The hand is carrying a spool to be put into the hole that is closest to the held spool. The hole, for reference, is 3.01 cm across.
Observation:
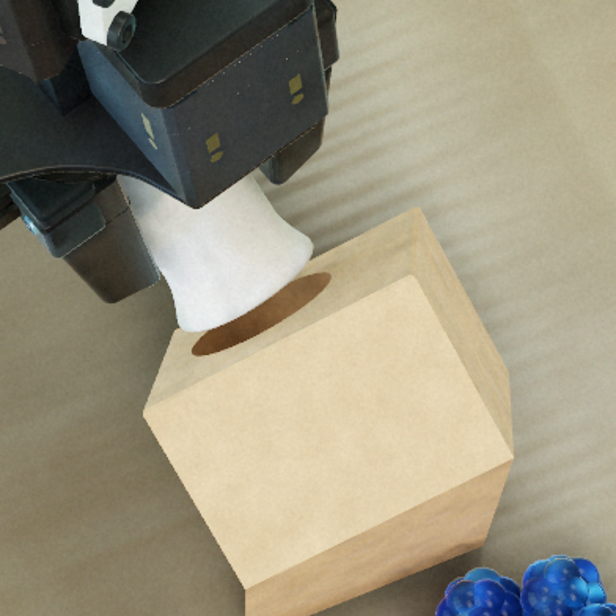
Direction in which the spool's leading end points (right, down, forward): [0.51, 0.79, 0.33]
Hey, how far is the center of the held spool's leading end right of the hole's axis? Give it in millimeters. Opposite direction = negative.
0.3
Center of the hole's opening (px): (261, 313)
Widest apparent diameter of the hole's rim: 160 px
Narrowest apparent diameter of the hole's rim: 33 px
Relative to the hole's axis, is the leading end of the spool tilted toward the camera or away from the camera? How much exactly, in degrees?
5° away
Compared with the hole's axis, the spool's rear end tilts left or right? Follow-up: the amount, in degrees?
3° left
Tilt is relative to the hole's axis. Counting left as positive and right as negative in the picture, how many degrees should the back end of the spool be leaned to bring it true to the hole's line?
-3°
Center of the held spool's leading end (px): (247, 286)
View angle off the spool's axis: 74°
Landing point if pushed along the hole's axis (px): (261, 311)
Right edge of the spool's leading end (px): (313, 244)
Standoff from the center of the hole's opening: 5.4 mm
